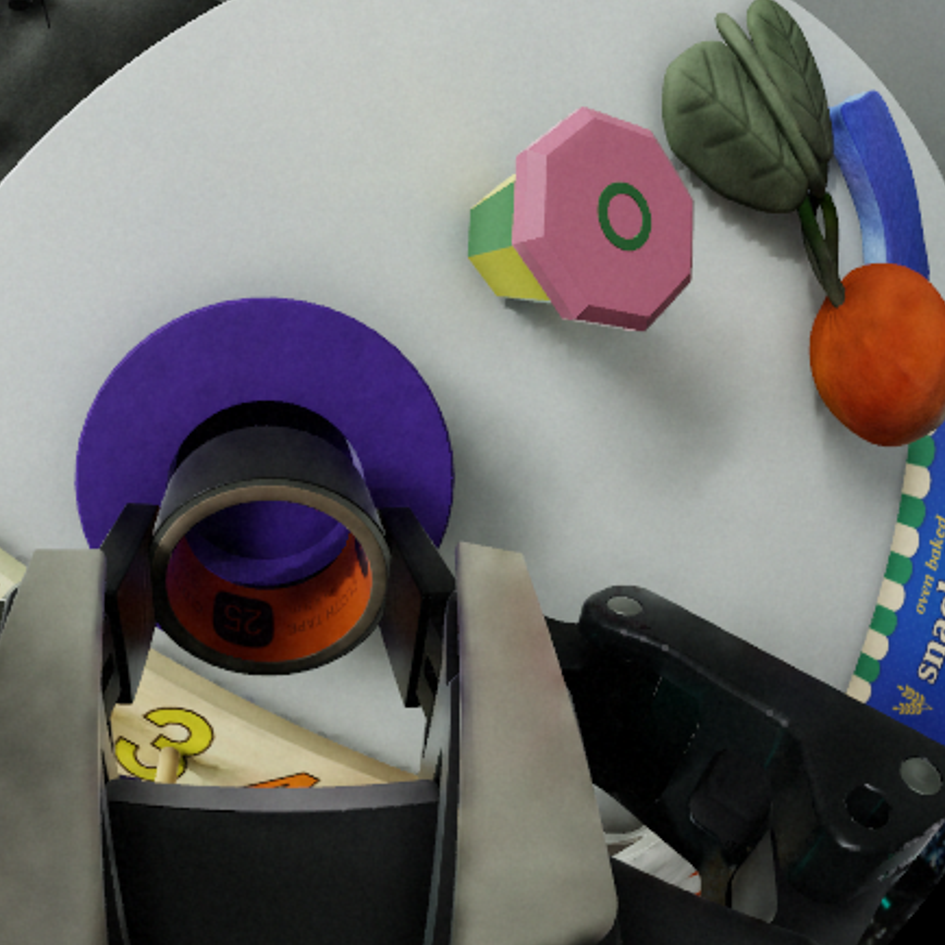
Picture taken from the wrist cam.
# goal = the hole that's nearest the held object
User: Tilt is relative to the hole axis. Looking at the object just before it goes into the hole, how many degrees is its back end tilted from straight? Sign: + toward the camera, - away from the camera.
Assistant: -8°
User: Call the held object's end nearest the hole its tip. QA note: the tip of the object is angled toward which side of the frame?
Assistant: Right
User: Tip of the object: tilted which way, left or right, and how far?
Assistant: 2° to the right
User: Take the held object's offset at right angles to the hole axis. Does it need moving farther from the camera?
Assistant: No.
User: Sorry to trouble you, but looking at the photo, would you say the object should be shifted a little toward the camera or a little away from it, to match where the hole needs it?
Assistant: toward
